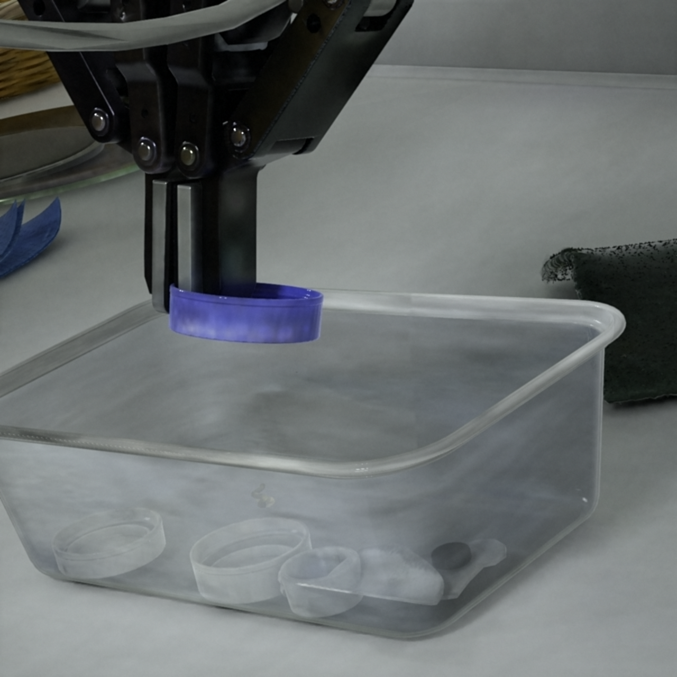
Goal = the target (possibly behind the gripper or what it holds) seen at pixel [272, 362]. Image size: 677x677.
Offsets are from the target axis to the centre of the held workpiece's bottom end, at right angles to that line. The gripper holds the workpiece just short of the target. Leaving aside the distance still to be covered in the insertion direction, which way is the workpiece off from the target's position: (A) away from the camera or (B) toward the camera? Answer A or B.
B
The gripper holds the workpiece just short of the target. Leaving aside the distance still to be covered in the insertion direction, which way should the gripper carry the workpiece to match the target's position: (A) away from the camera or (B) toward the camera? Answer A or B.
A
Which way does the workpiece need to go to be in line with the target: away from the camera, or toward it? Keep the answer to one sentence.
It needs to go away from the camera.
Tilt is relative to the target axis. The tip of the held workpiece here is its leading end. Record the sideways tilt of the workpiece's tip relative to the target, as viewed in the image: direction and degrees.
Left, 15.5°
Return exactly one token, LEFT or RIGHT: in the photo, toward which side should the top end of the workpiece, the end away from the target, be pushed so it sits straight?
LEFT
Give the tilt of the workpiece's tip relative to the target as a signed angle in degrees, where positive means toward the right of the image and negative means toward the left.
-15.5°
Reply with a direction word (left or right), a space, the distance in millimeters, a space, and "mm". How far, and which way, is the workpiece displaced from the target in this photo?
left 5.5 mm
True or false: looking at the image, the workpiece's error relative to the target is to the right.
False
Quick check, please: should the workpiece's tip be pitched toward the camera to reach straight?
No
